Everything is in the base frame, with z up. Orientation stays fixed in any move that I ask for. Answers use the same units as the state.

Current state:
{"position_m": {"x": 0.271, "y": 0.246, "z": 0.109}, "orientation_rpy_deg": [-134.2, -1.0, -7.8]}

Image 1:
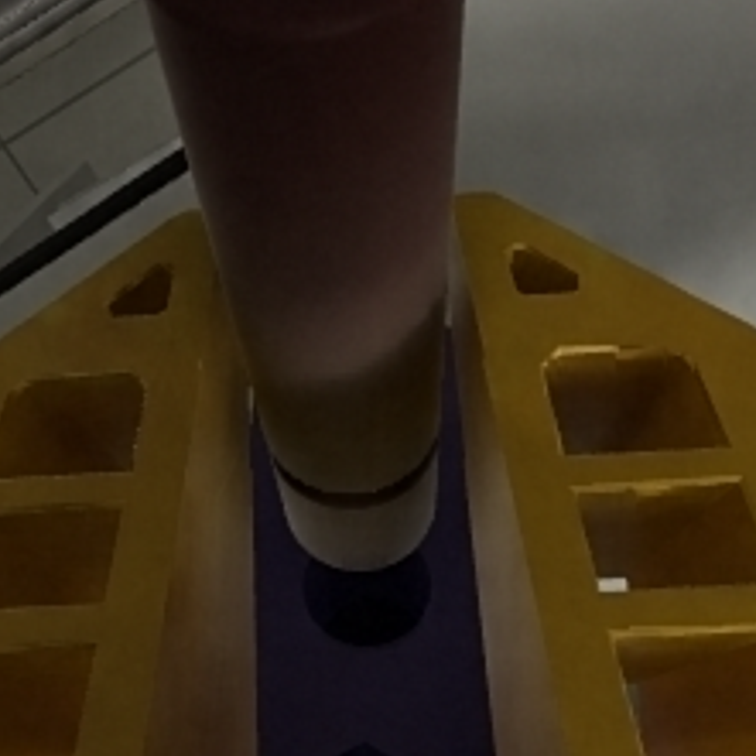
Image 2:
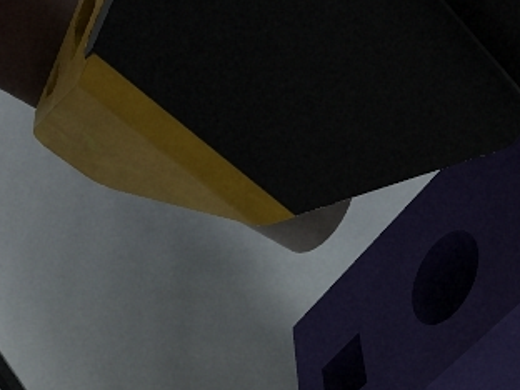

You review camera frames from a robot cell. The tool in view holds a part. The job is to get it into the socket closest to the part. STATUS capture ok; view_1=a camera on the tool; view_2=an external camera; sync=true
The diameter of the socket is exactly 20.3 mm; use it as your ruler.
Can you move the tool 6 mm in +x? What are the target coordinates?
{"x": 0.277, "y": 0.246, "z": 0.109}
